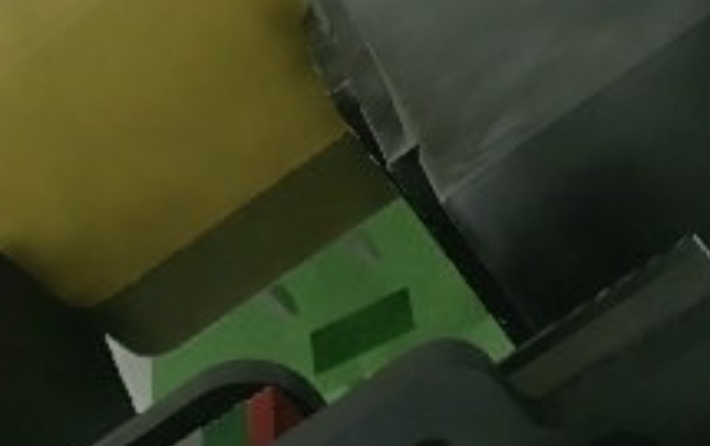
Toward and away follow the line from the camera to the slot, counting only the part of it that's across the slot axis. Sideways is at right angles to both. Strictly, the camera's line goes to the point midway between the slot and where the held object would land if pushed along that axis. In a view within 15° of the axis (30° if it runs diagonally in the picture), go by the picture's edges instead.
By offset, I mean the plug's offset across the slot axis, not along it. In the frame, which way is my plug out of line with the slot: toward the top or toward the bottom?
top
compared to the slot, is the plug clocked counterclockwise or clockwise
counterclockwise
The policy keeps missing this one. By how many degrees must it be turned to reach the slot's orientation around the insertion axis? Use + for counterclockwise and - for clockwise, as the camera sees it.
-11°
